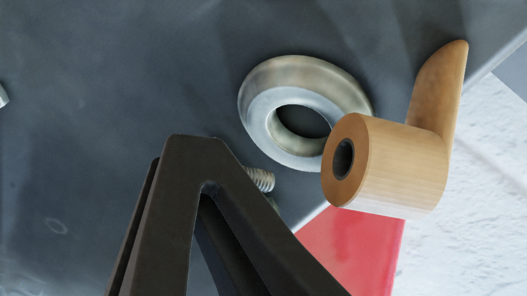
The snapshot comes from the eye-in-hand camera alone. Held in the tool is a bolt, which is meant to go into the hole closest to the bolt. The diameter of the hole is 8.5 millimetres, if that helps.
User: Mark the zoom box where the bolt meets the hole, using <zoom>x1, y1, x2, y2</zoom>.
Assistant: <zoom>220, 100, 380, 260</zoom>
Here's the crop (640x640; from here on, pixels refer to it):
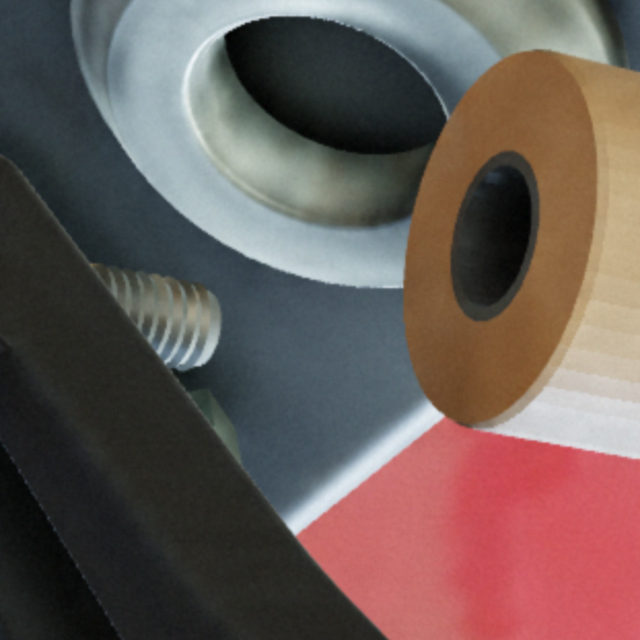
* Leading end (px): [203, 329]
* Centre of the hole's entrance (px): [493, 235]
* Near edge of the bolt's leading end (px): [223, 334]
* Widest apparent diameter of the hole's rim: 146 px
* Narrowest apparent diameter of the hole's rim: 70 px
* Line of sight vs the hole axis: 62°
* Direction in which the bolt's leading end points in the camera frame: [0.88, 0.19, 0.43]
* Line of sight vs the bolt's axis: 63°
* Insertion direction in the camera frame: [0.92, 0.19, 0.35]
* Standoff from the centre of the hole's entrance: 8 mm
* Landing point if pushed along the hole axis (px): [315, 350]
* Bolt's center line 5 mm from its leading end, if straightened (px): [134, 315]
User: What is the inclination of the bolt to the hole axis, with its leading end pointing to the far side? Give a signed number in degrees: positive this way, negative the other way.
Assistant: 5
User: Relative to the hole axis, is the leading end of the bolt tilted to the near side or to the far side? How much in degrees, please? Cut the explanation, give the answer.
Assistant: 5° to the far side
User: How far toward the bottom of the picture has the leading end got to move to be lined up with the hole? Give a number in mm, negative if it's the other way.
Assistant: -9
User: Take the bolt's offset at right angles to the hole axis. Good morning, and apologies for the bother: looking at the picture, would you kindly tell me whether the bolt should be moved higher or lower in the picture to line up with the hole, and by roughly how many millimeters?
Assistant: Higher, by 9 mm
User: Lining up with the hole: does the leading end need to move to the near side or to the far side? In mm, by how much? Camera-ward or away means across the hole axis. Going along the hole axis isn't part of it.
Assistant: 22 mm to the near side
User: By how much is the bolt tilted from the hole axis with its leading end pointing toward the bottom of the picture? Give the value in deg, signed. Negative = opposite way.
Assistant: 0
